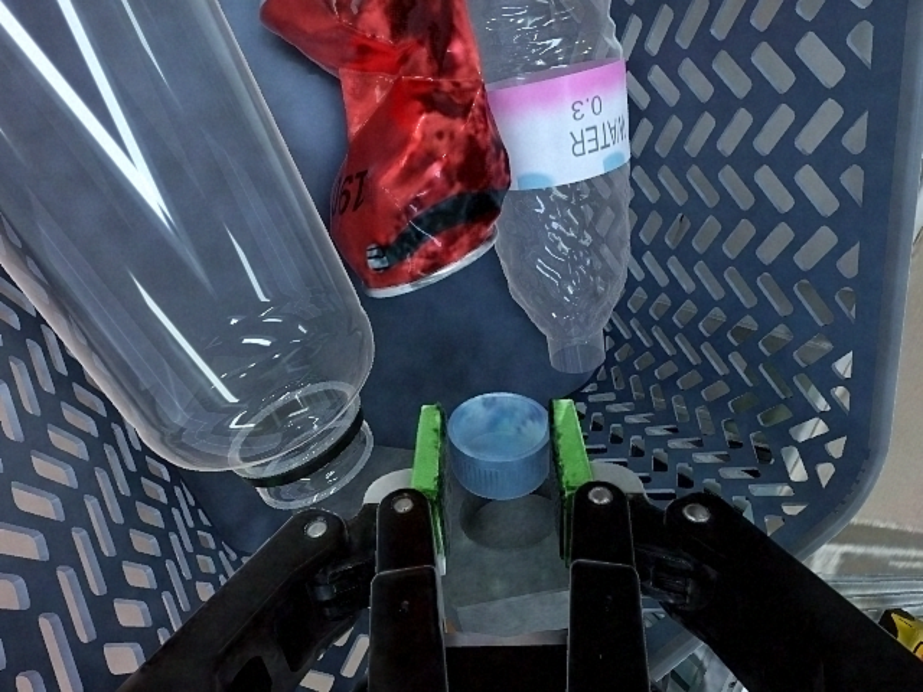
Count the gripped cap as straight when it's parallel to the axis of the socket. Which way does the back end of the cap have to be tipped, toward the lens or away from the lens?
Away from the lens
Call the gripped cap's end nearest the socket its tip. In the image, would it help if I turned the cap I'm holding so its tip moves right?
Yes
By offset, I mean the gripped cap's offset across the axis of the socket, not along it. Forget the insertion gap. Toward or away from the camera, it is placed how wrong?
Too much toward the camera
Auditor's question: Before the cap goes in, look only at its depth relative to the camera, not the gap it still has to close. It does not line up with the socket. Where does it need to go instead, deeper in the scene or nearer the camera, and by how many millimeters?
Deeper in the scene, 2 mm
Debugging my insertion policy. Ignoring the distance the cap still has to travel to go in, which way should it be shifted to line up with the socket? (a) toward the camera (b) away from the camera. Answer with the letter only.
b
